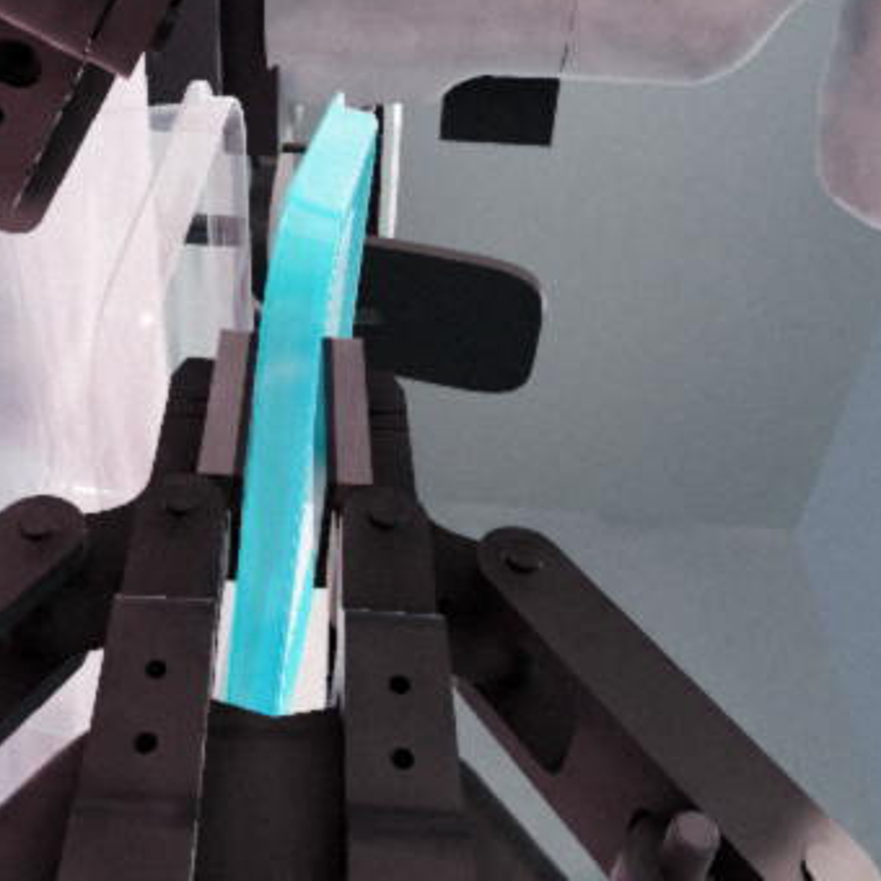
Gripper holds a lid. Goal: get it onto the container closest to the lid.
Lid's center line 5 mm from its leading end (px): (302, 443)
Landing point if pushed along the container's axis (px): (223, 435)

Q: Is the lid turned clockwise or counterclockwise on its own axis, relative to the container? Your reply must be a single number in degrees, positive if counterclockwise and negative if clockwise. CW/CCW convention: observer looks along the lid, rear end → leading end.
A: -16

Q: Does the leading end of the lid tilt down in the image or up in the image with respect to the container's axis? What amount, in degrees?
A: Up, 4 deg

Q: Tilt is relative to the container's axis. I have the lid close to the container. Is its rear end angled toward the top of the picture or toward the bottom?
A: Bottom
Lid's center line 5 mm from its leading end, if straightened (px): (303, 442)

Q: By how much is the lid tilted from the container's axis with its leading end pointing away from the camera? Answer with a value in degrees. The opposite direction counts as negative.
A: -1

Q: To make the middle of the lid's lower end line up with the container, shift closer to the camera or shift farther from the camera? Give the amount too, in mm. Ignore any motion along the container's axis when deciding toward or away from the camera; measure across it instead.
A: Can't tell exactly from this view: probably between 14.0 mm closer and 1.0 mm farther. I'd look again from closer, or from another side.
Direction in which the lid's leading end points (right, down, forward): [-0.99, -0.14, 0.09]
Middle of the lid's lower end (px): (281, 440)
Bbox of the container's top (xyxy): [136, 63, 259, 809]

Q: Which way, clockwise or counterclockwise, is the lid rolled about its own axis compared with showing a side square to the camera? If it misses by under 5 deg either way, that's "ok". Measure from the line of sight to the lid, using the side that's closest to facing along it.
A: Counterclockwise
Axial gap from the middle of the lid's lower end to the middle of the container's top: 13.5 mm
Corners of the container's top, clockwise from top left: (241, 63), (259, 475), (192, 809), (136, 366)
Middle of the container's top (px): (217, 437)
